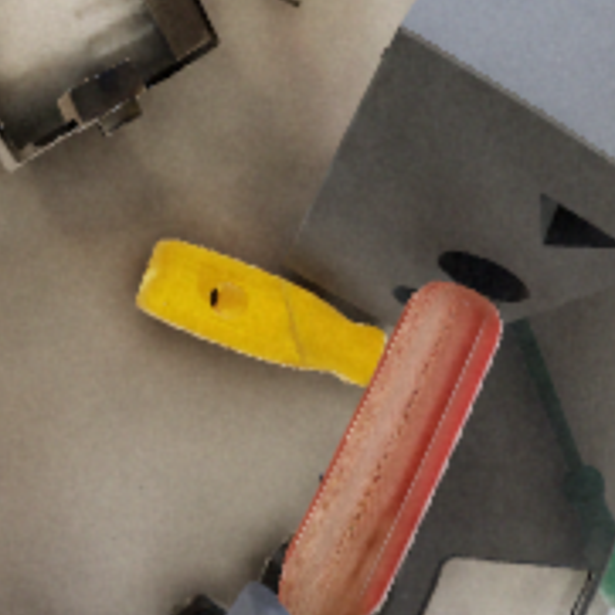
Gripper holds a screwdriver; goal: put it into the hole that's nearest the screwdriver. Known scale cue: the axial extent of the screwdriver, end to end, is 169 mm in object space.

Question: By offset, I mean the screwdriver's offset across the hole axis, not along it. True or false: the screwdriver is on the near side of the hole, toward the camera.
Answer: True

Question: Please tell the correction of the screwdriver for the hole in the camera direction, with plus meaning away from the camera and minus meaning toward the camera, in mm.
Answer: +5.0 mm

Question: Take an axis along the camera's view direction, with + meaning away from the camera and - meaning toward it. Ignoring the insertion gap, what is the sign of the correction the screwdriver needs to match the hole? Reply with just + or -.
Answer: +

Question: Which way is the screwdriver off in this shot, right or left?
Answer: It's off to the left.
